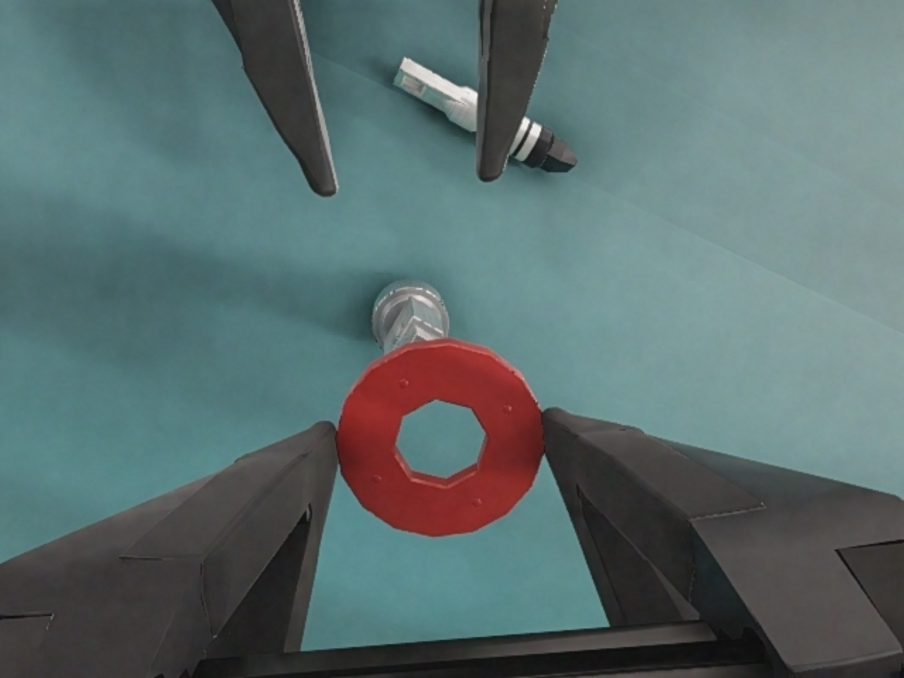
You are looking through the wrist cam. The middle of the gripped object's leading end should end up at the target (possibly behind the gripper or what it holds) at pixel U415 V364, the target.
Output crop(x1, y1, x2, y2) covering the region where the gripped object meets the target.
crop(310, 250, 620, 560)
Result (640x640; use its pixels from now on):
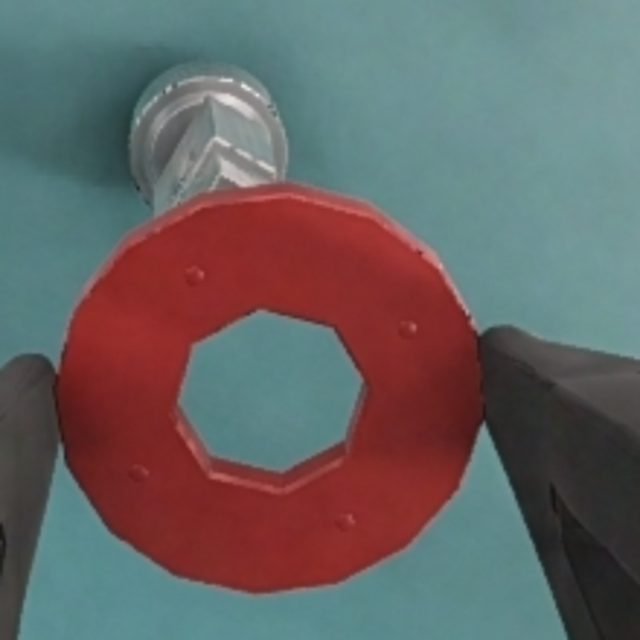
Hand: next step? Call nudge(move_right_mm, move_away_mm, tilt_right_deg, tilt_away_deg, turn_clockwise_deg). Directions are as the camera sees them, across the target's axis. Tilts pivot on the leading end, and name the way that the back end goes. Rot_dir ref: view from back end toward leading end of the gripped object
nudge(-2.9, -11.8, 2, -2, 0)
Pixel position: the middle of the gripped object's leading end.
(269, 383)
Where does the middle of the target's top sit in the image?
(219, 236)
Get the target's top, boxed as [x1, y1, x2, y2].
[158, 169, 279, 302]
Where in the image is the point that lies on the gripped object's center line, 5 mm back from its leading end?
(271, 403)
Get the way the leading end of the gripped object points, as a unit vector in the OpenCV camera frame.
[-0.05, -0.28, 0.96]
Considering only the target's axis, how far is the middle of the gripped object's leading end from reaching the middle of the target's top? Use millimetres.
16.0 mm
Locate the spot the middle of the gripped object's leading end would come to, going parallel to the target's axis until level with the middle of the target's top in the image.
(260, 331)
